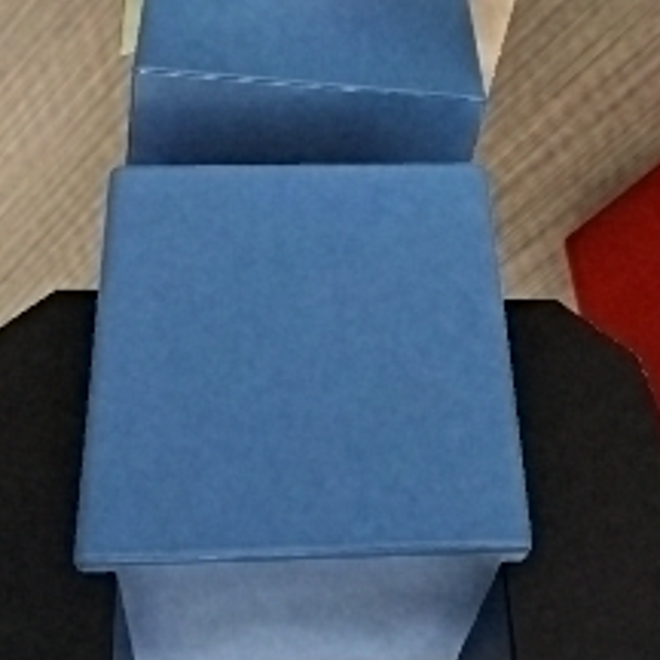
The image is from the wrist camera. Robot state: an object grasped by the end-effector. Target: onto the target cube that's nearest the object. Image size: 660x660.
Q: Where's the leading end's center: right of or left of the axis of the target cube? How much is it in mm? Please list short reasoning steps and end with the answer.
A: Leading end at (297, 253), target cube at (292, 211)
Gap along the axis ≈ 5.1 mm
Pushed straight on, it lands at (297, 212)
Its miss has a component of 5.0 px right
Scale that way ≈ 11.02 px/mm
Offset = 5.0 / 11.02 = 0.5 mm
Answer: 0.5 mm right

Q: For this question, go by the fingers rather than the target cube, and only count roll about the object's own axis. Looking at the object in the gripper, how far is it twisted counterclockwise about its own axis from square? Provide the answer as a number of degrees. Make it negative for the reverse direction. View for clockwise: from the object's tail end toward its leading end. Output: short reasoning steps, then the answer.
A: Across its leading end, its midline runs from (123, 256) to (468, 251)
Square in the fingers, that would run from (122, 254) to (467, 253)
So it's rolled about 1° counterclockwise
Answer: +1

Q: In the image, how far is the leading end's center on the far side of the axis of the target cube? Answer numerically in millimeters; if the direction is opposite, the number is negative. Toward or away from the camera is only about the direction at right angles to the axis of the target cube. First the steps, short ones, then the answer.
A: Leading end at (297, 253), target cube at (292, 211)
Gap along the axis ≈ 5.1 mm
Pushed straight on, it lands at (297, 212)
Its miss has a component of 1.6 px away from the camera
Scale that way ≈ 8.0 px/mm
Offset = 1.6 / 8.0 = 0.2 mm
Answer: +0.2

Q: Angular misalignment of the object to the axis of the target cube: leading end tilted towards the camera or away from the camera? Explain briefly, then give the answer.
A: If it were straight, the object would be seen about 46° from end-on
It's seen about 60° from end-on
Its tail end leans 60 - 46 = 14° away from the camera, so its leading end points towards the camera
Answer: Towards

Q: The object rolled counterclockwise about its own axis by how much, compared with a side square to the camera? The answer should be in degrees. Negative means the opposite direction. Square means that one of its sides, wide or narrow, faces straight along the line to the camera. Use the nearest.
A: -1

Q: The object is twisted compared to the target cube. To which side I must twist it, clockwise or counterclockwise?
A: Clockwise

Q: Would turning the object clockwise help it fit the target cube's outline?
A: Yes.

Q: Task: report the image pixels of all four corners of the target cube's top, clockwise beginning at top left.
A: (130, 65), (491, 99), (429, 334), (114, 311)

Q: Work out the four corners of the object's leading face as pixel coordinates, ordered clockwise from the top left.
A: (108, 162), (488, 159), (451, 328), (135, 333)

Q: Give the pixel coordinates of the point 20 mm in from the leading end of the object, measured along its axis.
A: (300, 477)

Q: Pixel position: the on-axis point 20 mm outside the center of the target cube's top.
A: (291, 388)

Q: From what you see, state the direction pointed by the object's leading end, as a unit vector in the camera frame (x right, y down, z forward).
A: [-0.05, -0.77, 0.64]

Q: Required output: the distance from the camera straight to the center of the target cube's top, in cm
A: 12.5 cm

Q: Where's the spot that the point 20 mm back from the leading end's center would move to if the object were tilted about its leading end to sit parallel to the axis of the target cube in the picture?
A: (296, 444)
